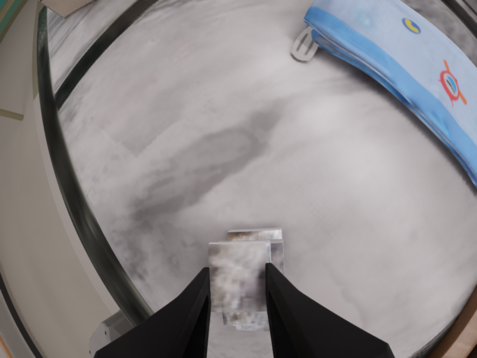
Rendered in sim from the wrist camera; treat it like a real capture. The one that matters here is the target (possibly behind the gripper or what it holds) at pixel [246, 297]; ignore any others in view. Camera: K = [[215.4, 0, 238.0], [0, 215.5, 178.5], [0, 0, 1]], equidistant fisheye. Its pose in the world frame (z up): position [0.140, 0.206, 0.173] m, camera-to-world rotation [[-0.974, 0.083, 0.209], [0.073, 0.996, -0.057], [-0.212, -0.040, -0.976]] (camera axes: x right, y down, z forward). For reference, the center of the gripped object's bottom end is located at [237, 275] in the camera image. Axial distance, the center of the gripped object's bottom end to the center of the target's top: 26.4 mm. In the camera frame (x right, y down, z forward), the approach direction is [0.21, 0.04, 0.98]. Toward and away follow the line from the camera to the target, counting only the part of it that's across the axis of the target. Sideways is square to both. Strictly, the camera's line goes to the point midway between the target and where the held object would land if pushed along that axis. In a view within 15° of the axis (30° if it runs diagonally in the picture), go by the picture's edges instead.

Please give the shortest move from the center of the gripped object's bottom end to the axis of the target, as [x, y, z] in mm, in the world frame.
[1.6, 28.2, 0.0]

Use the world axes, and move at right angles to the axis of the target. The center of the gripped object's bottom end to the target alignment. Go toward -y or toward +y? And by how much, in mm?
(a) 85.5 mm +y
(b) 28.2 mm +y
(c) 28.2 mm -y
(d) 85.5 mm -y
b

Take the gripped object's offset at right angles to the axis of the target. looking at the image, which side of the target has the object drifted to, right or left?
left

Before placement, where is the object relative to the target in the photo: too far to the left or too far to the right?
It's too far to the left.

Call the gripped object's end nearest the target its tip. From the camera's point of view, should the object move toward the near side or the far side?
Toward the far side.

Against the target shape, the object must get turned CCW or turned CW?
CCW

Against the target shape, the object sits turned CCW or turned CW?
CW

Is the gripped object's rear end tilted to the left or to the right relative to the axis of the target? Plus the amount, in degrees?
8 degrees right

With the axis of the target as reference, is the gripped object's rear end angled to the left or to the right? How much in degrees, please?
8 degrees right

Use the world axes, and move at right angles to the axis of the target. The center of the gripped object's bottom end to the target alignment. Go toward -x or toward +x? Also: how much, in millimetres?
1.6 mm +x

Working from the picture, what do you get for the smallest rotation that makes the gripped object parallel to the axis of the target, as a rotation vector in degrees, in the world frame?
[-8, 13, 0]

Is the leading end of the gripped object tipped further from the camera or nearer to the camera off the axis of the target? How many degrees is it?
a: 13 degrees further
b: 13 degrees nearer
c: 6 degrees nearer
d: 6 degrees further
a

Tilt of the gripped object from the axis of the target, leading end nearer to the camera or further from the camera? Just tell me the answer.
further

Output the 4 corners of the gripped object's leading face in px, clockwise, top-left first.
[210, 242], [264, 241], [264, 305], [211, 306]

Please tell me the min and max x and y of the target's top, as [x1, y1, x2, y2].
[220, 262, 270, 326]

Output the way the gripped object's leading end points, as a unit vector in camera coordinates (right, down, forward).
[0.00, 0.19, 0.98]

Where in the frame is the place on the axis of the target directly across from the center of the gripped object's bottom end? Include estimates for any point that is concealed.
[238, 316]

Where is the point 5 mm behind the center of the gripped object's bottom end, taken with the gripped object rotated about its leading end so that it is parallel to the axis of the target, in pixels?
[235, 279]

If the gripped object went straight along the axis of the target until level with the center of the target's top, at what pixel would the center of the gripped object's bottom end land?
[246, 260]
